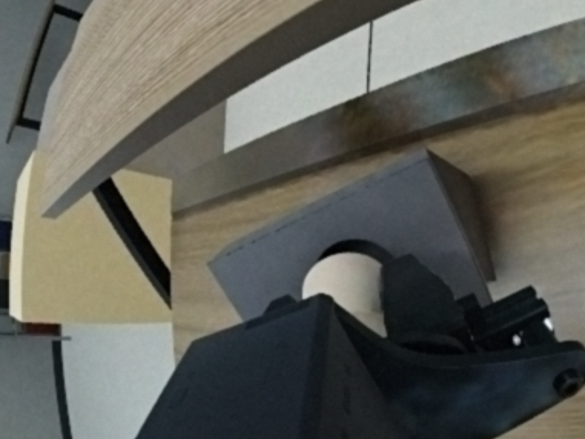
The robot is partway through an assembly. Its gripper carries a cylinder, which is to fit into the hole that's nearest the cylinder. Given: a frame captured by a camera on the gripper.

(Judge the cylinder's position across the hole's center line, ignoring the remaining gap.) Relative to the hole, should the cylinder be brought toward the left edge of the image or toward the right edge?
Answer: It should be brought toward the right edge.
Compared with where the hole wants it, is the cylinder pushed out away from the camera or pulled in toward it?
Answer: Pulled in
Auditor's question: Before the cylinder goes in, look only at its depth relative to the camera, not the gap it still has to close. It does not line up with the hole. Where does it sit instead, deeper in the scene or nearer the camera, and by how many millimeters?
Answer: Nearer the camera, 1 mm
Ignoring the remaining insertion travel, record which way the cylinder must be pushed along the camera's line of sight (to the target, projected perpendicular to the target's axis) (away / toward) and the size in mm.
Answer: Away, 1 mm
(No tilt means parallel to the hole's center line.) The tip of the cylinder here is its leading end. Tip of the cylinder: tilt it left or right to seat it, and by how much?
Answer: Right by 12°
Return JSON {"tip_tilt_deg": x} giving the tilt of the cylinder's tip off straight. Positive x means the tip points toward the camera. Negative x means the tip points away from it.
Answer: {"tip_tilt_deg": 4}
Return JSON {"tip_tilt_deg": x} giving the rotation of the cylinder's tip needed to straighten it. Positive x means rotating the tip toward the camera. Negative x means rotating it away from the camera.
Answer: {"tip_tilt_deg": -4}
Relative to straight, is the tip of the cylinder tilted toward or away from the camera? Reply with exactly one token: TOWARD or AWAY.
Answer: TOWARD
